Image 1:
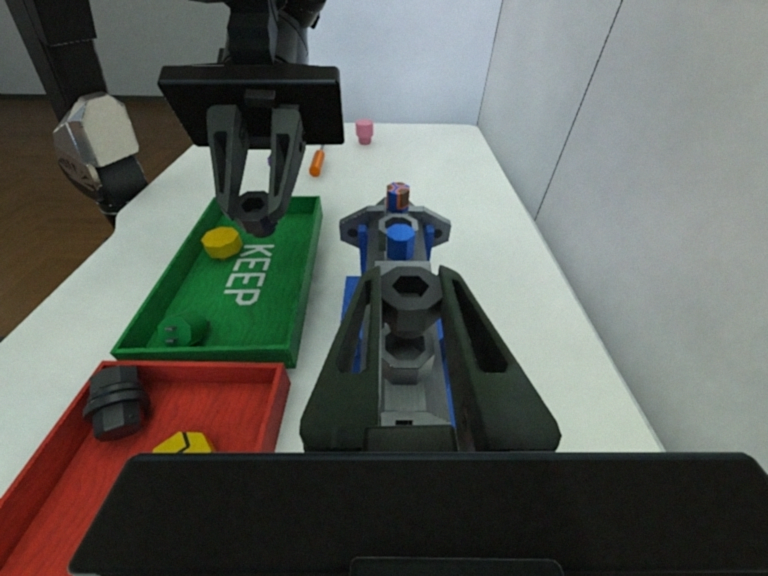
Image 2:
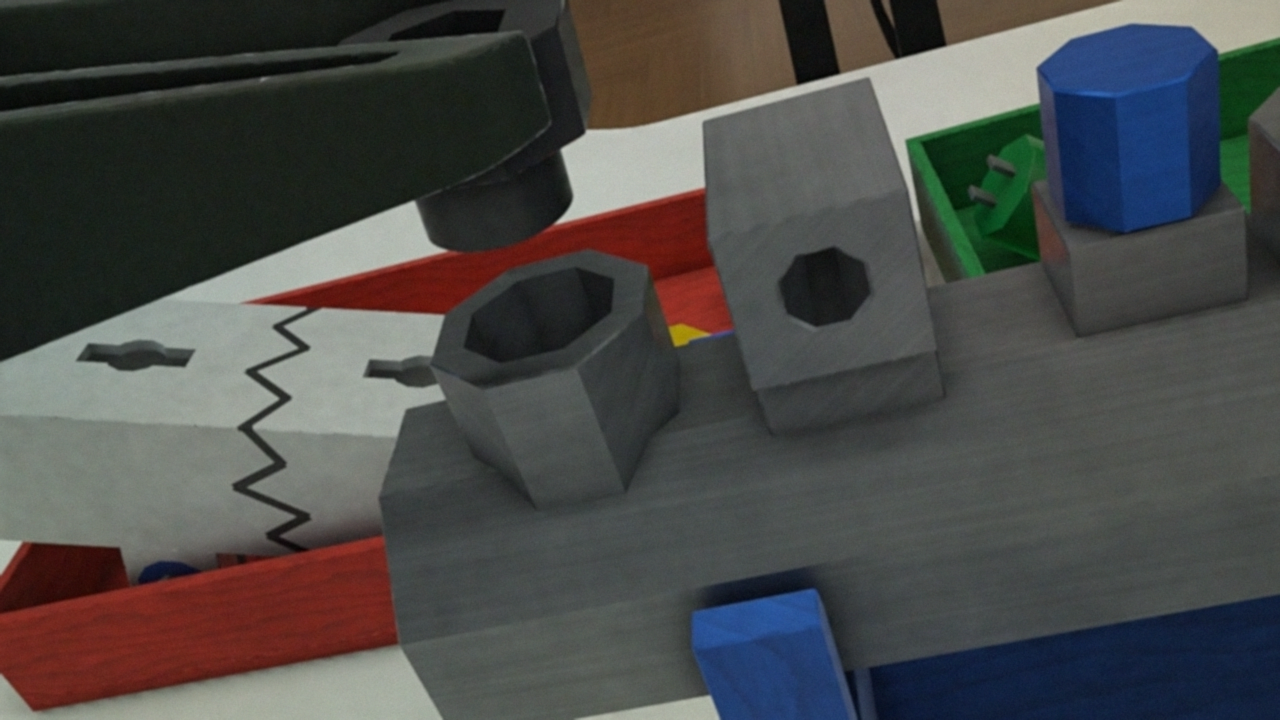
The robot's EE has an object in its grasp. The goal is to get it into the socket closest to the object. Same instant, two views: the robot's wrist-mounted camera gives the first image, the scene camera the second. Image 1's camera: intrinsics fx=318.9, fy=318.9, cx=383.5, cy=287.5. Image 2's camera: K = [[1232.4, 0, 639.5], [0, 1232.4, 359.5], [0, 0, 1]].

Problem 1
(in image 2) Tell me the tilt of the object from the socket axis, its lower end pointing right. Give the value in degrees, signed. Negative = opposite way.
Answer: -4
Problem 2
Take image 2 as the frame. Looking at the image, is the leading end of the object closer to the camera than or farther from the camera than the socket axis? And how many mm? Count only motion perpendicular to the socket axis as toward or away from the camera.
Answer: 0.5 mm closer
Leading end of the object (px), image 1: (407, 323)
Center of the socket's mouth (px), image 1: (404, 342)
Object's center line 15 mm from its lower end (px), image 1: (409, 297)
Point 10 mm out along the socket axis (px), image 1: (406, 329)
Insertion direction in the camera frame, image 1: [-0.01, 0.71, 0.71]
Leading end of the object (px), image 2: (500, 215)
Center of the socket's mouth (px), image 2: (539, 313)
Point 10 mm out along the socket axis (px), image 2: (510, 240)
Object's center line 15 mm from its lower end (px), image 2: (460, 88)
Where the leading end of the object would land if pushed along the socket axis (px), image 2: (540, 314)
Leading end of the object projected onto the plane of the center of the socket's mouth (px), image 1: (405, 342)
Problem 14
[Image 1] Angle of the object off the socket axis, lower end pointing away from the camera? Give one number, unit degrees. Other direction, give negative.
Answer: -4
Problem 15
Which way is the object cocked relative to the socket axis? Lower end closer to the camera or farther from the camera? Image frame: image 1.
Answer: Closer
